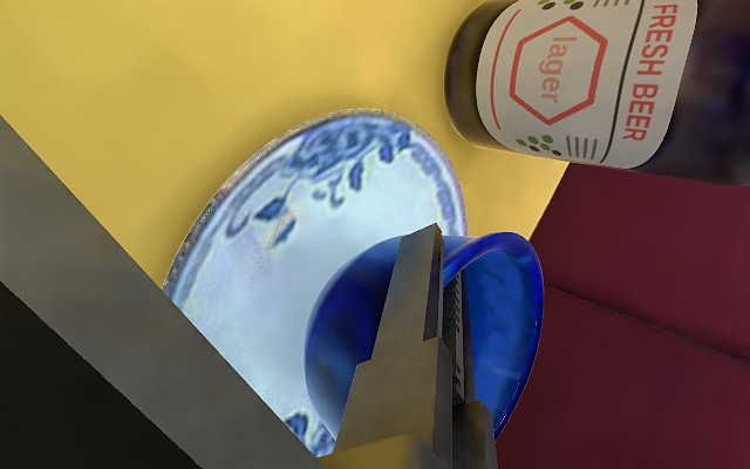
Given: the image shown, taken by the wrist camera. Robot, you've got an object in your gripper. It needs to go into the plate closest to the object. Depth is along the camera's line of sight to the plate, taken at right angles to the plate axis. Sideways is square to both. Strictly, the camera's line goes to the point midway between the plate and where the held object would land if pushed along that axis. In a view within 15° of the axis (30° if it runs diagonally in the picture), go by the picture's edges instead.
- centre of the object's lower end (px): [363, 317]
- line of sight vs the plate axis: 52°
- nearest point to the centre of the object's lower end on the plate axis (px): [360, 319]
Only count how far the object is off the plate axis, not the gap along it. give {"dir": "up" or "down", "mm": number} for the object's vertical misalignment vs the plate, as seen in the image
{"dir": "up", "mm": 1}
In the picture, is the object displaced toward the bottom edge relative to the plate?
No
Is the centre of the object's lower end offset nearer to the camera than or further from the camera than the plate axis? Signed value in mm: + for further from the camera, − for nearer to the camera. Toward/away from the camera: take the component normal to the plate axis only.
1
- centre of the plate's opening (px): [355, 317]
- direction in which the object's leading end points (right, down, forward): [-0.71, -0.26, 0.65]
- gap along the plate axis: 3 mm
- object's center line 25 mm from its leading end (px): [409, 342]
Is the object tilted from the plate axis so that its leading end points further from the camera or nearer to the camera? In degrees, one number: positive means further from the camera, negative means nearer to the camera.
1
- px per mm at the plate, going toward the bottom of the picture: 2.4
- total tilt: 1°
